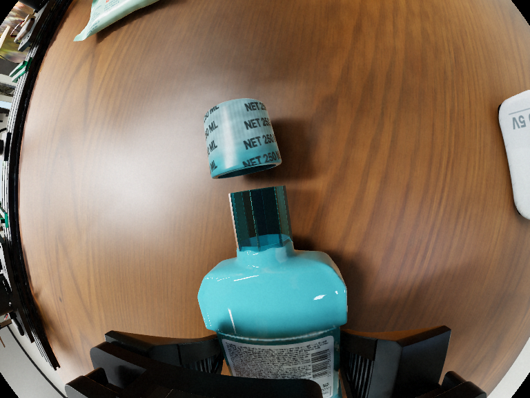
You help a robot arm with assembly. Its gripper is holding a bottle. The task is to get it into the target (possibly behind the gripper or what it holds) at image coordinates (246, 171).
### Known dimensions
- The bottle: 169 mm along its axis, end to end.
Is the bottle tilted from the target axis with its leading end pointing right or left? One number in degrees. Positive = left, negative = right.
-4
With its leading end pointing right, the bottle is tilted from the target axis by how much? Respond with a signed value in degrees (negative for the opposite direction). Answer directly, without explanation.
+4
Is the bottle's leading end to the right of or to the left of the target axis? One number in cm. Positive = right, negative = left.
+0.24
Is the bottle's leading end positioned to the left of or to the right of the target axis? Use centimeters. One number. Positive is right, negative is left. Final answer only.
+0.24
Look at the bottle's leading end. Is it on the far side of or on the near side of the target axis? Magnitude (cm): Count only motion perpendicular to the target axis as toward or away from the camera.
Unclear from this view: probably between 1.00 cm to the near side and 0.90 cm to the far side. I'd look again from closer, or from another side.
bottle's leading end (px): [256, 189]
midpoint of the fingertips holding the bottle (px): [280, 345]
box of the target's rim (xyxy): [217, 164, 276, 178]
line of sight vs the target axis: 84°
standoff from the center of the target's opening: 0.90 cm
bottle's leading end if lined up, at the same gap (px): [251, 190]
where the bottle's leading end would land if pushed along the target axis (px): [252, 170]
